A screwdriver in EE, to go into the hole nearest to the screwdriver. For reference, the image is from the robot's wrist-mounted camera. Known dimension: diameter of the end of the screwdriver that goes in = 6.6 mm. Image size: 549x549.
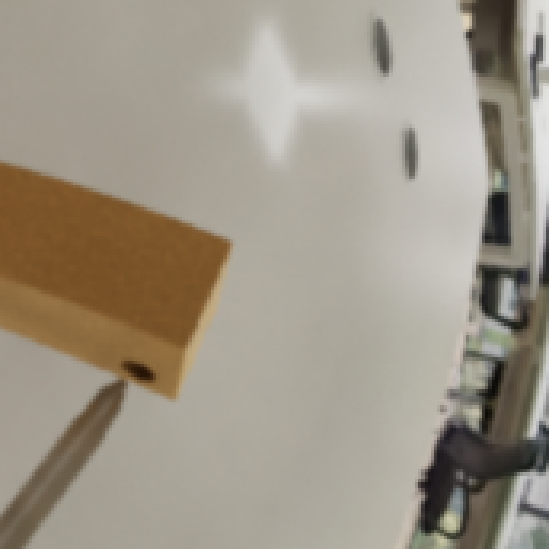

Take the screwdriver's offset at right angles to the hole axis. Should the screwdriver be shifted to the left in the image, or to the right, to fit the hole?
It should be shifted to the right.
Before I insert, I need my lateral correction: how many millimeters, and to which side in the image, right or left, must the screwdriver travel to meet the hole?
1.7 mm, right
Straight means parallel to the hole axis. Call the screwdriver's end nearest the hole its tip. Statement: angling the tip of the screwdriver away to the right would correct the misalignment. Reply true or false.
false
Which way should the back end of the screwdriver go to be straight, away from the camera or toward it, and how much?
Away from the camera, 11 degrees.
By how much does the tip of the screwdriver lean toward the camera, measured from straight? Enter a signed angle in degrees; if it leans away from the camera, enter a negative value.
-11°
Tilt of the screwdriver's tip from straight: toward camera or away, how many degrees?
Away, 11°
